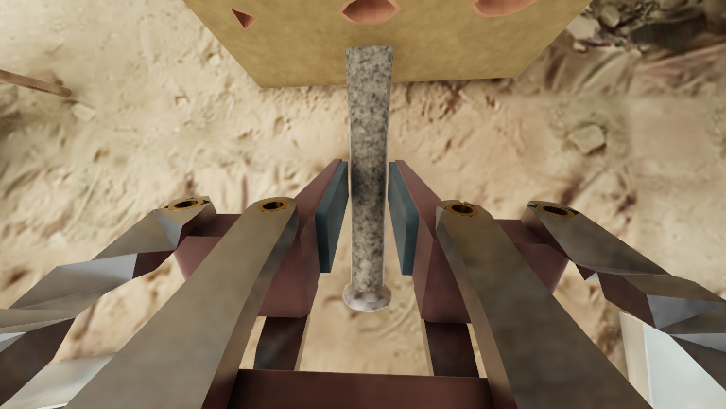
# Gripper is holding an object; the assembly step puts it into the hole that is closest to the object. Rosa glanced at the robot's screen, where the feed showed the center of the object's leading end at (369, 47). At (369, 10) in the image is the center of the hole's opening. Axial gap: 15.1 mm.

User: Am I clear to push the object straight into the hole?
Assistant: Not yet. Swing the object's tail end 8.9 deg towards the camera, pivoting on its leading end. Shift the object 4.0 mm towards the camera. Then slide it straight in.
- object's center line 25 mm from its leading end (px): (368, 100)
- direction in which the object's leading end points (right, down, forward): [0.01, -1.00, -0.09]
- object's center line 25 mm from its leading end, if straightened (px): (369, 96)
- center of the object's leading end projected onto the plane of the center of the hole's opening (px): (369, 18)
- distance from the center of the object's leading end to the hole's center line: 4.0 mm
